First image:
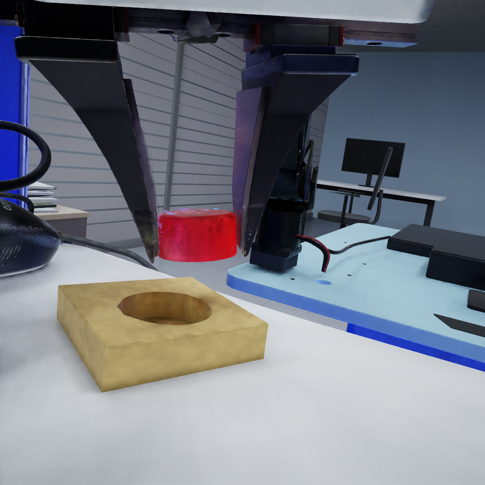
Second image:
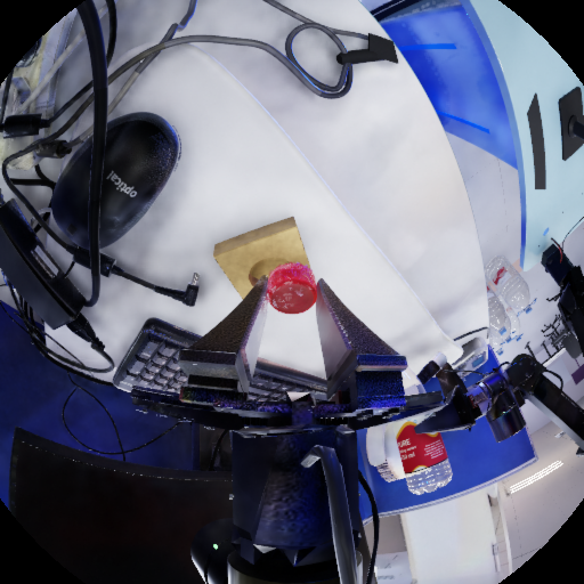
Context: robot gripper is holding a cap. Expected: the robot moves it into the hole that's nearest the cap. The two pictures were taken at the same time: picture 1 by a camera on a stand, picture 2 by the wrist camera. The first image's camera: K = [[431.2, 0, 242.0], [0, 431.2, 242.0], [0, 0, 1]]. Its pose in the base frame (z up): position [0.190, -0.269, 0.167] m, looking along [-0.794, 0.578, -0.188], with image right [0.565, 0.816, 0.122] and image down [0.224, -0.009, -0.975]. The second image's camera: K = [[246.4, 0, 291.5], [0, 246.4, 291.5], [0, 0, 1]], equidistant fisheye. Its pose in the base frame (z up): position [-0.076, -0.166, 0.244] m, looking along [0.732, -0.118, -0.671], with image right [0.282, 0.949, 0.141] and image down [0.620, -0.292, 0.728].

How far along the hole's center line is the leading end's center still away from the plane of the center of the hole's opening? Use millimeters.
17 mm

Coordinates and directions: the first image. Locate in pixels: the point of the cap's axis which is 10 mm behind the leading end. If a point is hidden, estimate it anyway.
[195, 232]

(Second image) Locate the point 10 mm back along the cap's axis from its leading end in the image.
[291, 289]

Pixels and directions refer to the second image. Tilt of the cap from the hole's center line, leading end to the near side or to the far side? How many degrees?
4.0° to the far side

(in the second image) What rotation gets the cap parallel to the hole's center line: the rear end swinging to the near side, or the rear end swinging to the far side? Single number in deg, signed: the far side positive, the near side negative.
4.0

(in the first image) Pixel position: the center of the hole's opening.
[166, 306]

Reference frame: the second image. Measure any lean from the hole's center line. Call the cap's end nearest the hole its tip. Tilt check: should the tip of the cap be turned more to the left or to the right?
left

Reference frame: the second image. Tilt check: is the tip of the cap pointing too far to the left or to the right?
right

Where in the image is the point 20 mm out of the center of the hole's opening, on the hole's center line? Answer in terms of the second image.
[274, 295]

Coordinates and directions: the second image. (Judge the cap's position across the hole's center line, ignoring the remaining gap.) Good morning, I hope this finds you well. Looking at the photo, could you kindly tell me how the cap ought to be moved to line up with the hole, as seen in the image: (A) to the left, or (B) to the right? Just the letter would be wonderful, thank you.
A

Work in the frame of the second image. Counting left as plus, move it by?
13 mm

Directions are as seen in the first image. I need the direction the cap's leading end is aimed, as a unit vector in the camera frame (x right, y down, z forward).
[0.01, 0.99, 0.17]

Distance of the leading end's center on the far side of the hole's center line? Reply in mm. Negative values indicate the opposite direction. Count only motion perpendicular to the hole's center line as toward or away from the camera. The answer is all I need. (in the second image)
-10

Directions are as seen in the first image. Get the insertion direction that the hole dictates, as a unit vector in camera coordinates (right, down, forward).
[-0.12, 0.97, 0.19]

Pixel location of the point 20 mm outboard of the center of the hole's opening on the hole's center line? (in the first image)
[171, 255]

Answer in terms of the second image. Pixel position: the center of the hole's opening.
[271, 275]

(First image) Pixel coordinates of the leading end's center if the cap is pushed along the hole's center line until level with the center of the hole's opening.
[191, 297]

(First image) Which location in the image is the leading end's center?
[196, 256]

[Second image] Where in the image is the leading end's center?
[291, 279]

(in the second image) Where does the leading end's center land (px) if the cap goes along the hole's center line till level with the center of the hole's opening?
[287, 262]

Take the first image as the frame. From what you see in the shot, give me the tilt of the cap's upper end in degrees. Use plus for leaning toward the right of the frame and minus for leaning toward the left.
-7.4°
